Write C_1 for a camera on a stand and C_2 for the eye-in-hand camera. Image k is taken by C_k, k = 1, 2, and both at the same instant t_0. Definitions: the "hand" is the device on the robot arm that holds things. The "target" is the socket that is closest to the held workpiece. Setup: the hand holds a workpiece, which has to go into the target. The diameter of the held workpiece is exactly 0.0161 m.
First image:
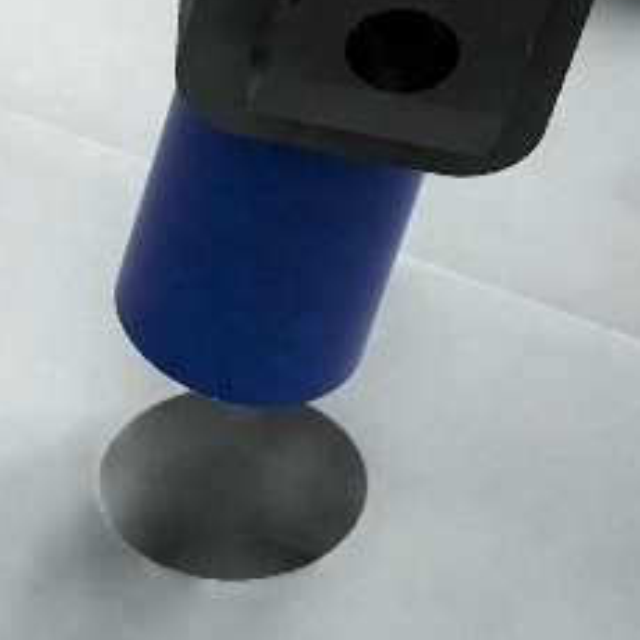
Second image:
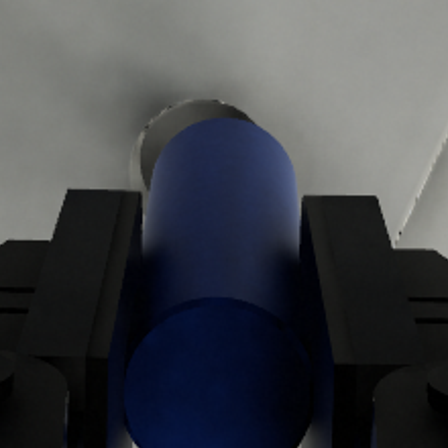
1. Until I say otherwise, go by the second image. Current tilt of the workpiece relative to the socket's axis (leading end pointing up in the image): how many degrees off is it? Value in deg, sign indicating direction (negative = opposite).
12
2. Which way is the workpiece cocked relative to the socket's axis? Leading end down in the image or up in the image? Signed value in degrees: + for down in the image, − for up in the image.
-12
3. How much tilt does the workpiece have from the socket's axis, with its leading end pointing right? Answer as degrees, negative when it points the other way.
-1
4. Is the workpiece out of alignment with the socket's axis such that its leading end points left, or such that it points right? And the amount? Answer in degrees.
left, 1°
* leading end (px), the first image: (238, 319)
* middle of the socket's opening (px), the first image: (232, 481)
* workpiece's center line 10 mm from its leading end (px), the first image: (275, 206)
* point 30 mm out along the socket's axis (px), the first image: (237, 138)
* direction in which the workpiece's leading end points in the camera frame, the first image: [-0.17, 0.69, 0.70]
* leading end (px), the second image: (223, 186)
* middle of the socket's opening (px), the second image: (202, 172)
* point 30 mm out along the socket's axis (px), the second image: (191, 207)
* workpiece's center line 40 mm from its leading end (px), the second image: (218, 345)
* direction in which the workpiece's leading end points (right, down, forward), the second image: [0.02, -0.11, 0.99]
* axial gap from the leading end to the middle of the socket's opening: 11.7 mm
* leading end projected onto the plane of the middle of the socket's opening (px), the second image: (226, 174)
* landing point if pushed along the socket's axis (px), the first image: (236, 449)
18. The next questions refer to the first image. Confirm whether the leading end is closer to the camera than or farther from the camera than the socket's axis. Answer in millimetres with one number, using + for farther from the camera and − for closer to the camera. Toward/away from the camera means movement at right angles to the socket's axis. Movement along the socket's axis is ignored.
2.8
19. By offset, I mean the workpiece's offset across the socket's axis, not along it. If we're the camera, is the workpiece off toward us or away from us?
away from us
